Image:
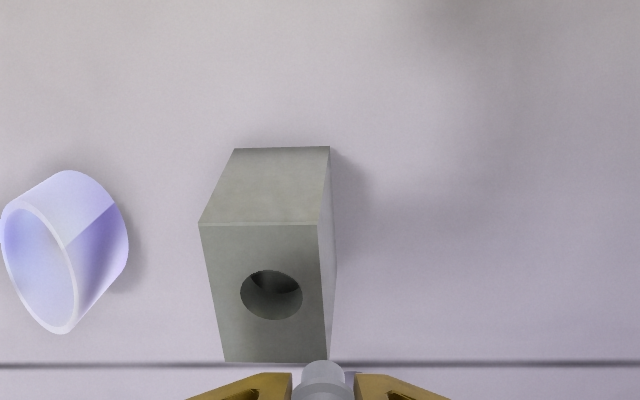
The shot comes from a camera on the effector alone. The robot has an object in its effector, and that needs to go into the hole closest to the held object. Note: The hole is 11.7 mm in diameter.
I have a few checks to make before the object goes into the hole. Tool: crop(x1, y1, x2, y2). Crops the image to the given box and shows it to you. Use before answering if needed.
crop(150, 70, 480, 400)
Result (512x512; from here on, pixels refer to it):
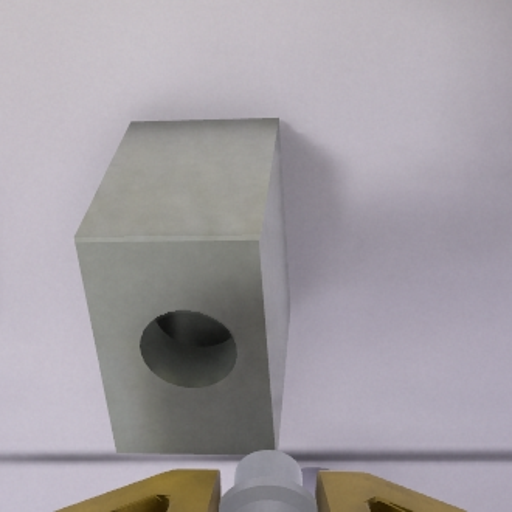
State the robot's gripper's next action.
Tilt the object's tail end 3° to the left and 4° away from the viewer, pivoting on its leading end. Move the object 11.4 mm to the left and 4.7 mm toward the viewer. Then push it straight in.
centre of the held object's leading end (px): [268, 476]
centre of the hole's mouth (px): [188, 350]
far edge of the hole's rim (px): [183, 387]
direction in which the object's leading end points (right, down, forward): [0.01, -0.44, 0.90]
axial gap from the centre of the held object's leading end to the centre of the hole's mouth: 13.1 mm
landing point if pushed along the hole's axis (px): [276, 394]
